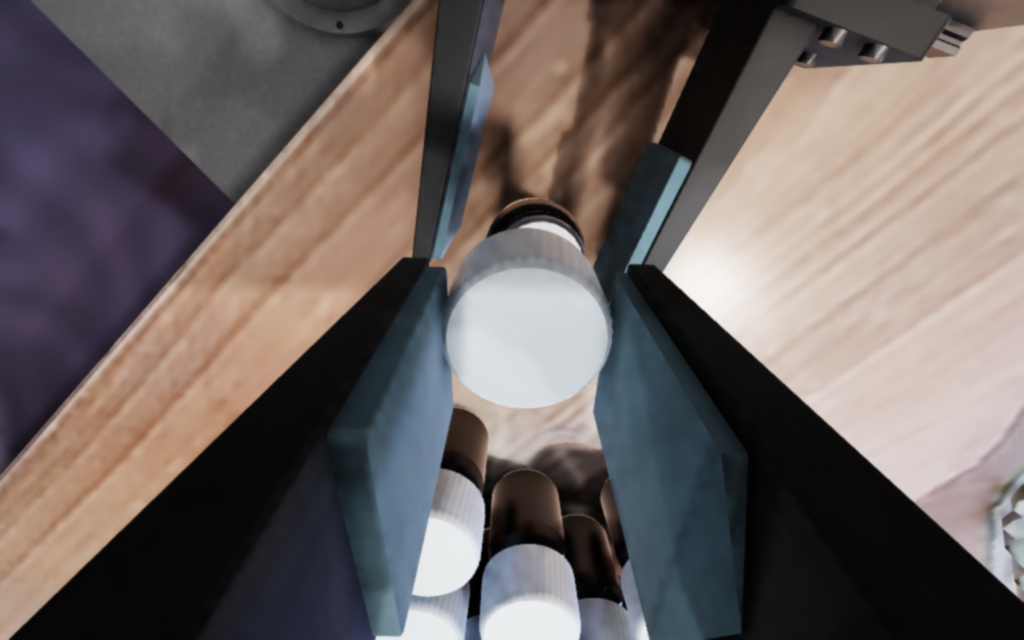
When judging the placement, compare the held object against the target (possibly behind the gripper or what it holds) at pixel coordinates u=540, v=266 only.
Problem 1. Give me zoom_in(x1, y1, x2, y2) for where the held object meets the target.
zoom_in(420, 150, 660, 390)
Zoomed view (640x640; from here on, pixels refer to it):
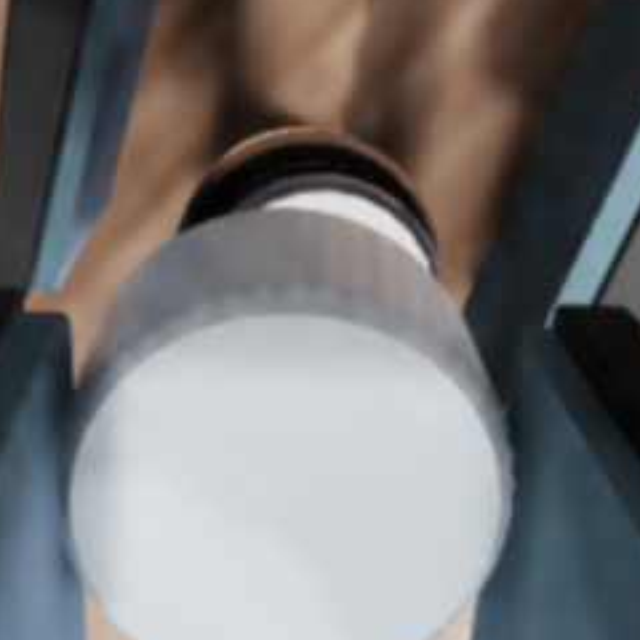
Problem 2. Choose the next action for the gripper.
Tilt the held object's rear end 10° toward the top of the picture, pivoting on its leading end. Shift the held object 3 mm to the right and 5 mm toward the top of the picture. Then push it straight on.
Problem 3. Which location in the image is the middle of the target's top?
(321, 310)
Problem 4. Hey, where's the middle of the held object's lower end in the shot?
(279, 398)
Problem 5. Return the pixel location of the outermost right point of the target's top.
(437, 310)
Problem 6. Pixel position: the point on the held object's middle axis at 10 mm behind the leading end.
(282, 466)
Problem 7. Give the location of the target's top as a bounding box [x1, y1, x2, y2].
[205, 191, 436, 421]
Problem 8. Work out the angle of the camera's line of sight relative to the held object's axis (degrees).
25
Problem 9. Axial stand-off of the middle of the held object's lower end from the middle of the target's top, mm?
Can't tell exactly from nearly end-on: about 0 to 9 mm. A look from the side would help.
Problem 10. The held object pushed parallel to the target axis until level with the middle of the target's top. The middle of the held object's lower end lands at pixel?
(277, 379)
